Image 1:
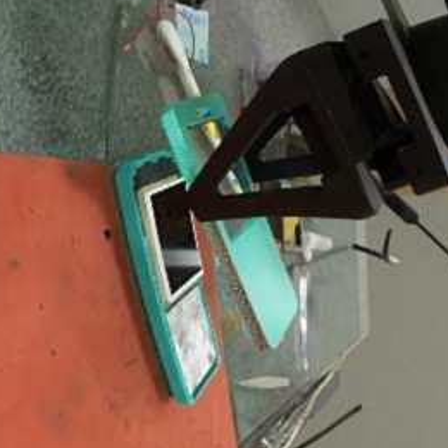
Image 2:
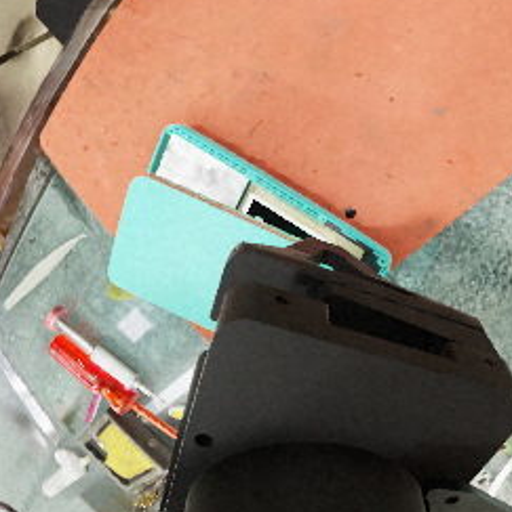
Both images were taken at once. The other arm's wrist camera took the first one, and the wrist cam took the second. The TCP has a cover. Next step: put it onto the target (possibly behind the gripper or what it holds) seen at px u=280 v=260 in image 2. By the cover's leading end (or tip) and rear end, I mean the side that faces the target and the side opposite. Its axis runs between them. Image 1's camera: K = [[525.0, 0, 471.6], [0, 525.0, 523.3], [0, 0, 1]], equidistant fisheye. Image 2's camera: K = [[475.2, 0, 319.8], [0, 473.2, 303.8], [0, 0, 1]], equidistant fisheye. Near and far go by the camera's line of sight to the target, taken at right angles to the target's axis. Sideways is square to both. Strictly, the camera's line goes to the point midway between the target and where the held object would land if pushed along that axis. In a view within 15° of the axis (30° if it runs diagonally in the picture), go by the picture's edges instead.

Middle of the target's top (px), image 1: (177, 236)
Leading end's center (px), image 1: (227, 227)
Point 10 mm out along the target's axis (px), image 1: (195, 232)
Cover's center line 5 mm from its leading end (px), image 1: (236, 223)
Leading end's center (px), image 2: (258, 280)
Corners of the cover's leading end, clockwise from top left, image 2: (145, 167), (418, 291), (361, 381), (116, 271)
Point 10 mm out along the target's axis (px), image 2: (272, 267)
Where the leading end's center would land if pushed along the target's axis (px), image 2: (281, 259)
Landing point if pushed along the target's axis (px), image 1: (176, 236)
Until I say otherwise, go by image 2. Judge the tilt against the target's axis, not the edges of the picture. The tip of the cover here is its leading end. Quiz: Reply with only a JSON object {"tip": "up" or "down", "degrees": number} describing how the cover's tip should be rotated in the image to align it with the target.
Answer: {"tip": "down", "degrees": 3.2}
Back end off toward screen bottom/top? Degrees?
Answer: Toward screen bottom, 3.2°
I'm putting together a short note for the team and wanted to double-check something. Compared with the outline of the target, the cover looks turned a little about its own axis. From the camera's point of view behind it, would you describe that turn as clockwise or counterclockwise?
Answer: Counterclockwise
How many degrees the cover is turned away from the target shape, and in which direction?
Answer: 4.1° counterclockwise
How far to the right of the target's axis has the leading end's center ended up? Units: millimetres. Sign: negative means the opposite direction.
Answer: 1
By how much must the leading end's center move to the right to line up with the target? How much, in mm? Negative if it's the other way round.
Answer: -1
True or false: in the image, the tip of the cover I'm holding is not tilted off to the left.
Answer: False
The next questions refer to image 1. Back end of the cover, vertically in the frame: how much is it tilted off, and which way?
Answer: 10.2°, up
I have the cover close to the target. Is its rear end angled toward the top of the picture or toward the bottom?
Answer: Top
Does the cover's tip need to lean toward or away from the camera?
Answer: It needs to lean toward the camera.
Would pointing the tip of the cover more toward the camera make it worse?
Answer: No
